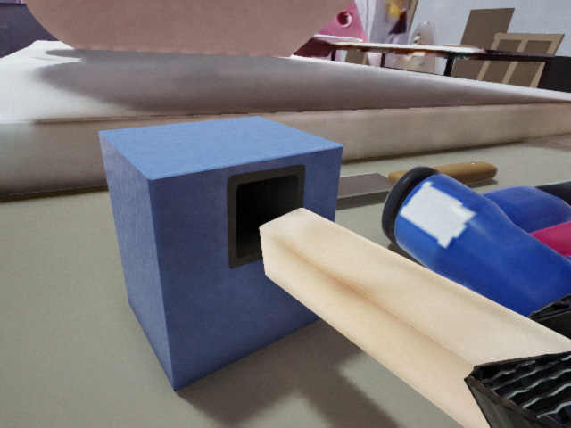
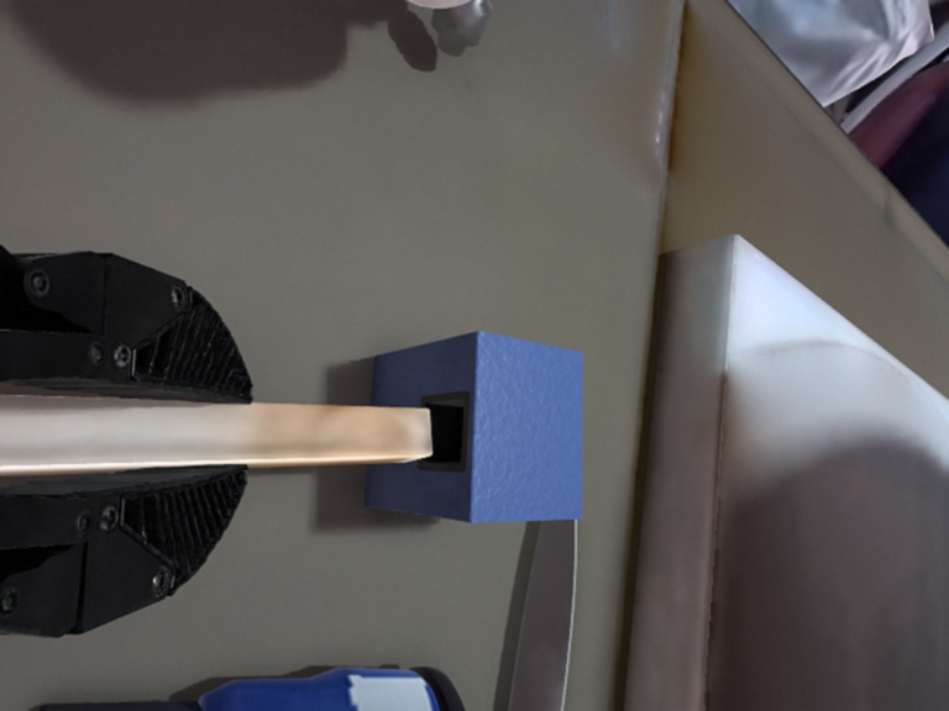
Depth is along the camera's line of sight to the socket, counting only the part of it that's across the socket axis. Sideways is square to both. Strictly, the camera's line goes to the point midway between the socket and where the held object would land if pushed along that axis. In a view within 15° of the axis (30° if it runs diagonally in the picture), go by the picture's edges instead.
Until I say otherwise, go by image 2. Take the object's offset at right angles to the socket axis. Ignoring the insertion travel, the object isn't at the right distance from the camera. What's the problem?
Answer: It's too far from the camera.

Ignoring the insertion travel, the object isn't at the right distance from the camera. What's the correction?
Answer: Bring it closer to the camera.

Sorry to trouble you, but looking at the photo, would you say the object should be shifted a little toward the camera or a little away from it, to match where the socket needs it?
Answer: toward

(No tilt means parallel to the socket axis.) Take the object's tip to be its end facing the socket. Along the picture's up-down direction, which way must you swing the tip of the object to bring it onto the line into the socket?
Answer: Downward

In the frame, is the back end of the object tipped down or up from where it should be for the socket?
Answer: down

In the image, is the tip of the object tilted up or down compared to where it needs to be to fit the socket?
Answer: up

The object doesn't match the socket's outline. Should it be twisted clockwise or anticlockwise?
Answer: clockwise

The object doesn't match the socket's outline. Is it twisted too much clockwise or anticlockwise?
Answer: anticlockwise

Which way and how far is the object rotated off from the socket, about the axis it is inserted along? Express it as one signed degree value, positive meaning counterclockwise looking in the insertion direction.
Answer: +9°

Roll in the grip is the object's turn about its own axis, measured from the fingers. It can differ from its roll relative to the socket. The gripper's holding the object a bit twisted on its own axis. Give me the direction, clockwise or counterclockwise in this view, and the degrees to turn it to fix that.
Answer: Clockwise, 10°

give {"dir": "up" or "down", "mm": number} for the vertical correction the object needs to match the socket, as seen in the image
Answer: {"dir": "up", "mm": 2}

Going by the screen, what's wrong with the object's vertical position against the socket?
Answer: It's low
